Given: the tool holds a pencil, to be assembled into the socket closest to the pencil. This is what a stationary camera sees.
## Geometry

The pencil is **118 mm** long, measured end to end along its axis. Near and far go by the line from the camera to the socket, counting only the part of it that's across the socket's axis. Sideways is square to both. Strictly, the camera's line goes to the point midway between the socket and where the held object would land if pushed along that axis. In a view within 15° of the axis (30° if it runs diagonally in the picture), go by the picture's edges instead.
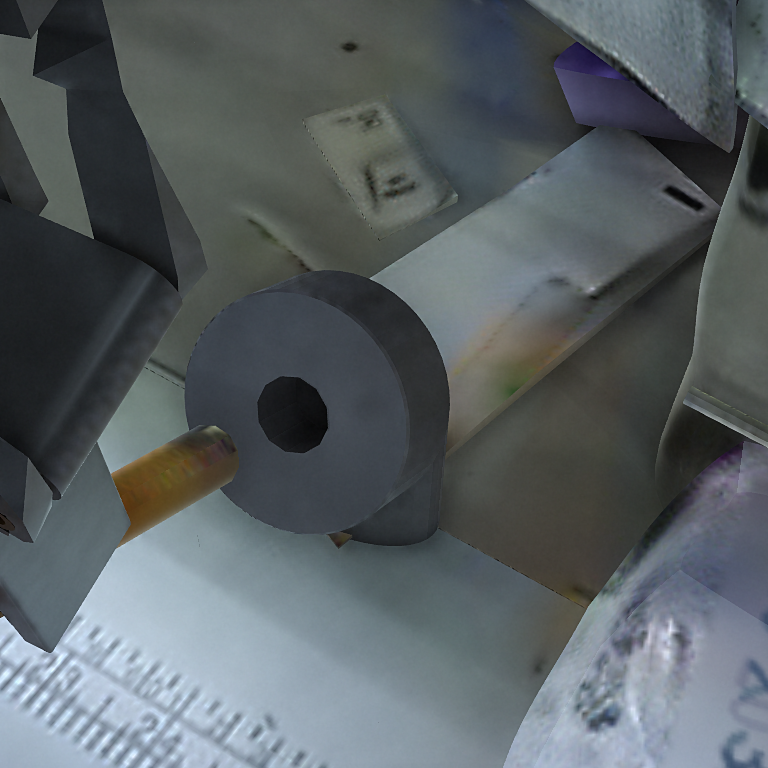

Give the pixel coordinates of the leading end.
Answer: (212, 454)
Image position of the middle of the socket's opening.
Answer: (292, 414)
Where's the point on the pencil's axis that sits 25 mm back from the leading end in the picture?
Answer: (144, 493)
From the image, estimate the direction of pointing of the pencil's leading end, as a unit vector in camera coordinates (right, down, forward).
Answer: [0.35, -0.21, 0.91]
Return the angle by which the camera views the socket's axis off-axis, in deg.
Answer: 32 degrees
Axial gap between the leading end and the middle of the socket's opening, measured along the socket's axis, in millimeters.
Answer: 34 mm
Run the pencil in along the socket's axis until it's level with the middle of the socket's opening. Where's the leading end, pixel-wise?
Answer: (301, 405)
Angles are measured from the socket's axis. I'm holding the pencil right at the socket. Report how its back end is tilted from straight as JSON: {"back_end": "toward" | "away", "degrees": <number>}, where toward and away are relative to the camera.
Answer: {"back_end": "toward", "degrees": 5}
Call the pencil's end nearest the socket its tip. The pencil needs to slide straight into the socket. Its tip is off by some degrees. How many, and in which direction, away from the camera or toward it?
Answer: 5 degrees, away from the camera.
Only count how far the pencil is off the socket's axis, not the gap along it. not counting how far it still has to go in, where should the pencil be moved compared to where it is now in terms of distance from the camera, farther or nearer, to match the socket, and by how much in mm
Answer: farther, 3 mm
